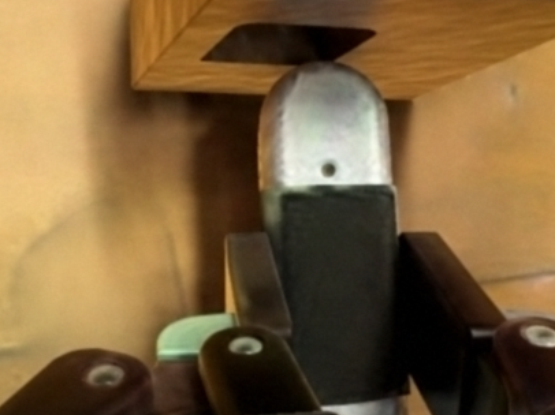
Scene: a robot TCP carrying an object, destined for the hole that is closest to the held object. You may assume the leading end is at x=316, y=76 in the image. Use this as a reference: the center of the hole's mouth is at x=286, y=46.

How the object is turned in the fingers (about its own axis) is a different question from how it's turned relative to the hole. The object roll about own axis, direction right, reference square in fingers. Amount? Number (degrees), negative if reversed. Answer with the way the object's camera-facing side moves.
-5

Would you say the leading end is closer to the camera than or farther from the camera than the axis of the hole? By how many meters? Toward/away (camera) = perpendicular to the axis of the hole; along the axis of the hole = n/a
0.0162 m farther

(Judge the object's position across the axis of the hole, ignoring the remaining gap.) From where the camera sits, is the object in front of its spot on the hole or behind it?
behind

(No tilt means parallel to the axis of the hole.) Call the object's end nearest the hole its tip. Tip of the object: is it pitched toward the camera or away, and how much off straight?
Away, 5°

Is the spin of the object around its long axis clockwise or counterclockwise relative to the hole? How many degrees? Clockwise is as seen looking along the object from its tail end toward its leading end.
18° counterclockwise

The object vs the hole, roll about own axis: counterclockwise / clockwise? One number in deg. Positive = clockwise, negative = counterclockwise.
-18
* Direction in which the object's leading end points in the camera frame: [-0.03, -0.98, 0.18]
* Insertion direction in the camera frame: [-0.02, -1.00, 0.09]
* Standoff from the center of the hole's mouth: 0.0021 m
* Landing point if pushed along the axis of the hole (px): x=316, y=66
